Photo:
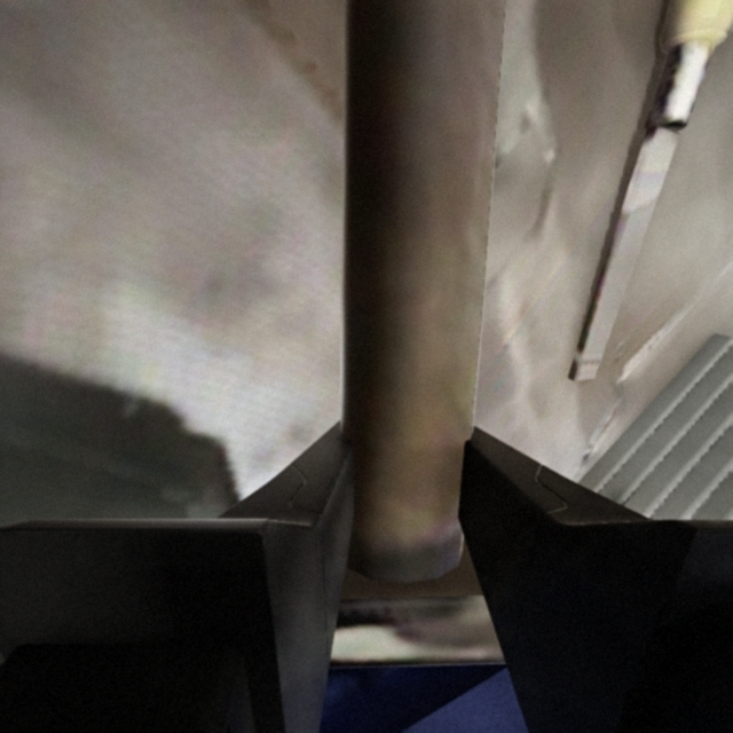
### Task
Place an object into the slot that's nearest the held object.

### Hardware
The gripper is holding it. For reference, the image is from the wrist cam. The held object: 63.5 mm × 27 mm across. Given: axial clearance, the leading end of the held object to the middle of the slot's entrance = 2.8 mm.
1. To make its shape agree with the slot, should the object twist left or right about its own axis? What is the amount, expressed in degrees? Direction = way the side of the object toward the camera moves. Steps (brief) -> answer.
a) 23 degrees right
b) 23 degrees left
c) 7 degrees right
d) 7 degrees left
Across its leading end, its midline runs from (318, 626) to (518, 621)
Matched to the slot, that would run from (323, 669) to (496, 587)
So it's rolled about 23° left
Answer: a
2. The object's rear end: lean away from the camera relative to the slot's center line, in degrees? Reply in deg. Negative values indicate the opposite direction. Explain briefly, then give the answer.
If it were straight, the object would be seen about 36° from end-on
It's seen about 37° from end-on
Its rear end leans 37 - 36 = 1° away from the camera, so its leading end points towards the camera
Answer: 1
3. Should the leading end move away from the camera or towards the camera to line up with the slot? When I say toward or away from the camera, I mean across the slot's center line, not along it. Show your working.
Leading end at (418, 624), slot at (419, 645)
Gap along the axis ≈ 2.8 mm
Pushed straight in, it lands at (418, 630)
Its miss has a component of 14.5 px away from the camera
Scale that way ≈ 3.4 px/mm
Offset = 14.5 / 3.4 = 4.3 mm
Answer: towards
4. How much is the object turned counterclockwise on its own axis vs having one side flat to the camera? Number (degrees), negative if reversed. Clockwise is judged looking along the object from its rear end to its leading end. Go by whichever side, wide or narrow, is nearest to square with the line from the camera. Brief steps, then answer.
Across its leading end, its midline runs from (318, 626) to (518, 621)
Square to the camera, that would run from (322, 608) to (524, 640)
So it's rolled about 11° counterclockwise
Answer: 11
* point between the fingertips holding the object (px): (392, 432)
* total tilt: 1 degree
